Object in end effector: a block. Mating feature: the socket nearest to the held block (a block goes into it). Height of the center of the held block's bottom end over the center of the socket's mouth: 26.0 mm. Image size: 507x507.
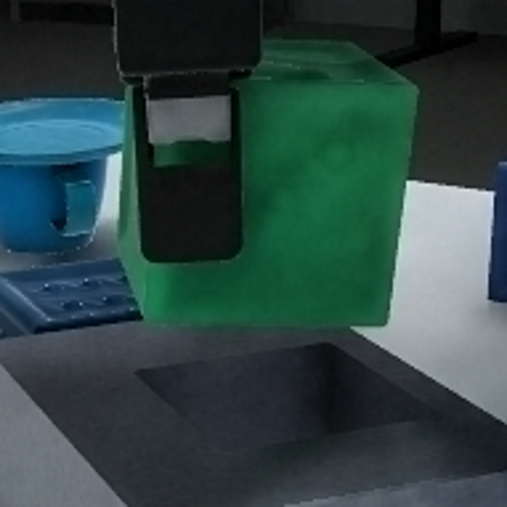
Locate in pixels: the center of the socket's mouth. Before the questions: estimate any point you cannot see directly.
(280, 392)

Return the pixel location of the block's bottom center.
(244, 288)

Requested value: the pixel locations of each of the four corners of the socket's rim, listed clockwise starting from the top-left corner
(130, 370), (329, 341), (443, 415), (221, 452)

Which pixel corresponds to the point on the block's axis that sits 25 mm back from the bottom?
(253, 183)

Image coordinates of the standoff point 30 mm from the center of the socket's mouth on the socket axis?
(282, 270)

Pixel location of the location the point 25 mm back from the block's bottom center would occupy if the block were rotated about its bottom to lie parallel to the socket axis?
(244, 182)

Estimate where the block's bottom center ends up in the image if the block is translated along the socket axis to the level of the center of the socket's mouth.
(243, 393)

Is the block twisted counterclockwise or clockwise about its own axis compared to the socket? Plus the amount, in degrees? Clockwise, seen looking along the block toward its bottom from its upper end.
14 degrees clockwise

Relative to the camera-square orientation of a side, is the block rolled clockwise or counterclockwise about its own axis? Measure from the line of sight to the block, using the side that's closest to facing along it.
counterclockwise
